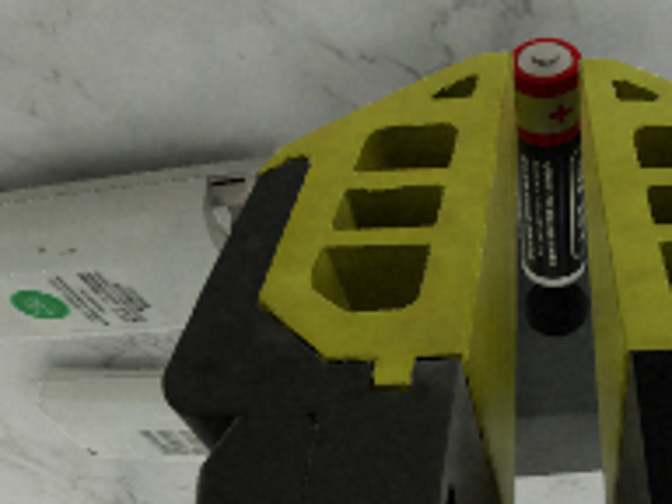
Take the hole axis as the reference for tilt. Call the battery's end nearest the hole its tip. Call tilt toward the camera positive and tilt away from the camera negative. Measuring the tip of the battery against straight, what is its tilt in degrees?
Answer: +10°
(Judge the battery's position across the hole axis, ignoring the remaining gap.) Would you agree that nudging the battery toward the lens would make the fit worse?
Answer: Yes
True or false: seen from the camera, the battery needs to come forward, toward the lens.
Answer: False
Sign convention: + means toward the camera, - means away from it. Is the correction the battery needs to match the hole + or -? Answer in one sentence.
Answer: The correction is -.
